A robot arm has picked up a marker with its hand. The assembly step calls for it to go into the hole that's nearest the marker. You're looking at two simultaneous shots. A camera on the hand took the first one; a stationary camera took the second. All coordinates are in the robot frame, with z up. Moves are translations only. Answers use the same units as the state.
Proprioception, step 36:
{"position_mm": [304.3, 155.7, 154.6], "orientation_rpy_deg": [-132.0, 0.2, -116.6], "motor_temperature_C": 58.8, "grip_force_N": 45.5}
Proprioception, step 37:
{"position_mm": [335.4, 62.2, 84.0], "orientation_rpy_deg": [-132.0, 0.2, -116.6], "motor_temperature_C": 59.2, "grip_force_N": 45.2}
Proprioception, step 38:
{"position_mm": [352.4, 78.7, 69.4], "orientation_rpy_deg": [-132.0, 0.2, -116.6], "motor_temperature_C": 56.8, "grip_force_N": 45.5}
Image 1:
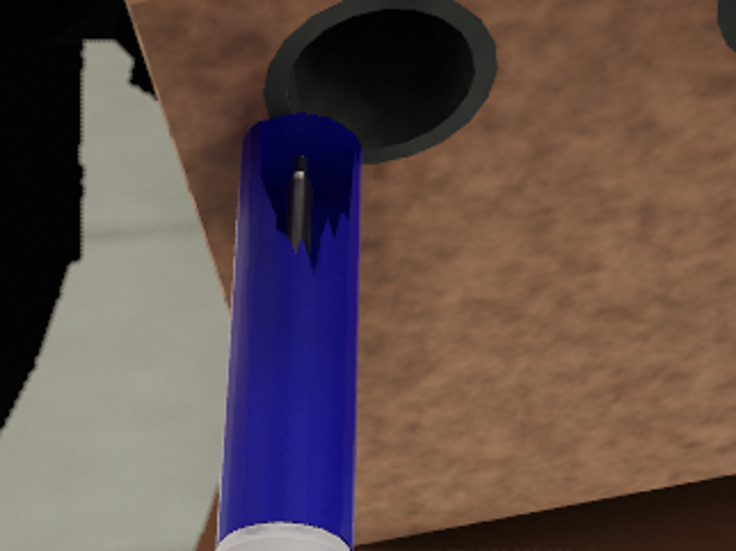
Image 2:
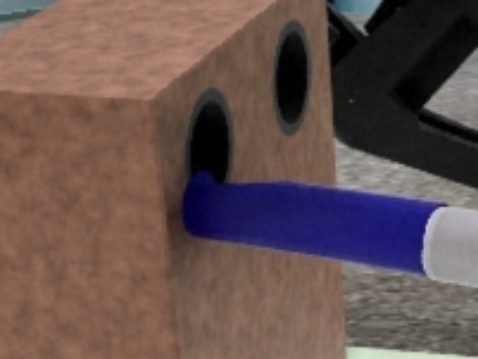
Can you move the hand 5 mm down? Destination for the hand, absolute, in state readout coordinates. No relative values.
[352.4, 78.7, 64.4]

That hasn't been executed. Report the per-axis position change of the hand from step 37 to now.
[17.0, 16.5, -14.6]
